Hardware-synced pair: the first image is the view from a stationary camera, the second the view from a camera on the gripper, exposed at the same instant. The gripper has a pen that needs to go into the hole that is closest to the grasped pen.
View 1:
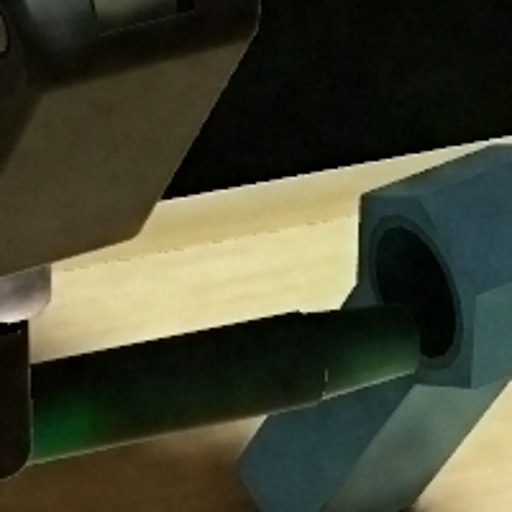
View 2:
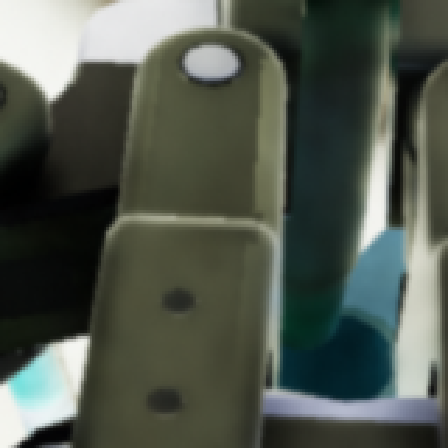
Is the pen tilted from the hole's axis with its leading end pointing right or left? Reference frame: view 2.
Left
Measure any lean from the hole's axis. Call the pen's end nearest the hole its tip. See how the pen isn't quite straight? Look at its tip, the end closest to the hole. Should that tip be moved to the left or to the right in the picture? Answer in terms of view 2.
Right
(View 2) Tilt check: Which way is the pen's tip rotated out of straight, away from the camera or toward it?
The tip is rotated 6° away from the camera.
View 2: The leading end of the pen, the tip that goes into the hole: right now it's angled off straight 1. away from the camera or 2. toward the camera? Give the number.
1
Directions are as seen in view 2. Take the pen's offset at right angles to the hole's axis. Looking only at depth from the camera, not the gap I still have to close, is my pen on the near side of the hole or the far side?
It's on the far side.
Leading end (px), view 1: x=405, y=337
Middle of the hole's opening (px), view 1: x=415, y=292
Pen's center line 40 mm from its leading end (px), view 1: x=107, y=397
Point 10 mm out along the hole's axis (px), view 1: x=348, y=318
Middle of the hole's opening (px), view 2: x=324, y=364
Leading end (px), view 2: x=301, y=322
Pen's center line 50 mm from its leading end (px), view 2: x=337, y=19
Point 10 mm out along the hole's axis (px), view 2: x=319, y=306
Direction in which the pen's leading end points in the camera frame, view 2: [-0.12, 0.66, 0.74]
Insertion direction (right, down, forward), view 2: [0.03, 0.72, 0.69]
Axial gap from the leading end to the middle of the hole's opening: 3.5 mm
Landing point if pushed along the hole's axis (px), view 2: x=303, y=342
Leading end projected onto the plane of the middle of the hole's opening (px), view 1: x=428, y=328
